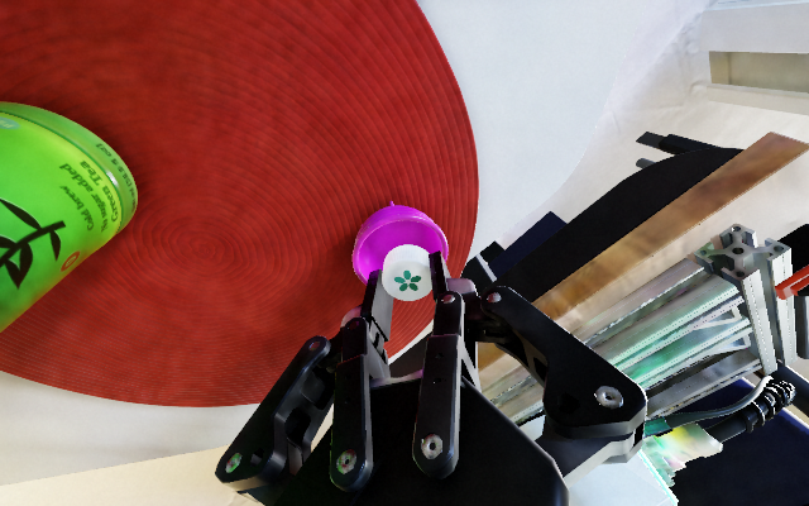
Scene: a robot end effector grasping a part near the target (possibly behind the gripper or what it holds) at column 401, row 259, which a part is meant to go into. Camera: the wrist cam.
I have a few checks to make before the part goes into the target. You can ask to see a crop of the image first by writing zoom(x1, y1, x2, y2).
zoom(310, 180, 480, 350)
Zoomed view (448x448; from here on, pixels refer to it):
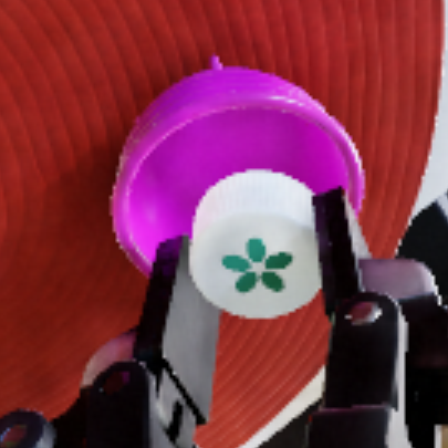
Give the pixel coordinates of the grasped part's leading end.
(259, 224)
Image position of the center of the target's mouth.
(242, 208)
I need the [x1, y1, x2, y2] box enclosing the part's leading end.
[194, 168, 324, 275]
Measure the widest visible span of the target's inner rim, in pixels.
229 px
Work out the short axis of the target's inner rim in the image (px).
180 px
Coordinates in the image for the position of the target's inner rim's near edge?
(211, 113)
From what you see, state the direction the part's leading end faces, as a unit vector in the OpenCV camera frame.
[0.03, -0.53, 0.84]
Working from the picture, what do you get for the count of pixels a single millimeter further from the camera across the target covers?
3.4
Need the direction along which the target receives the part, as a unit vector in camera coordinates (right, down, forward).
[-0.19, -0.57, 0.80]
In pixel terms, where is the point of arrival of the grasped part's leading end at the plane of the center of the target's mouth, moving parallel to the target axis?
(254, 209)
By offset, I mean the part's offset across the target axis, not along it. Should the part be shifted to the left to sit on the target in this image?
Yes
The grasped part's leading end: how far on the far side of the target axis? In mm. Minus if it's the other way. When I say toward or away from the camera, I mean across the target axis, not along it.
+1
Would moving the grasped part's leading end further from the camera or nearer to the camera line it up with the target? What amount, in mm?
Nearer, 1 mm
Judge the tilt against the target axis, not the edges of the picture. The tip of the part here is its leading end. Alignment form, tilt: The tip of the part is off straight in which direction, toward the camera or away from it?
The tip is off straight by 6° away from the camera.
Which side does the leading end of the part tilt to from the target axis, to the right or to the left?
Right
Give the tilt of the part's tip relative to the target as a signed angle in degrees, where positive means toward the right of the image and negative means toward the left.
+11°
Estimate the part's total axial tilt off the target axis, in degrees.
13°
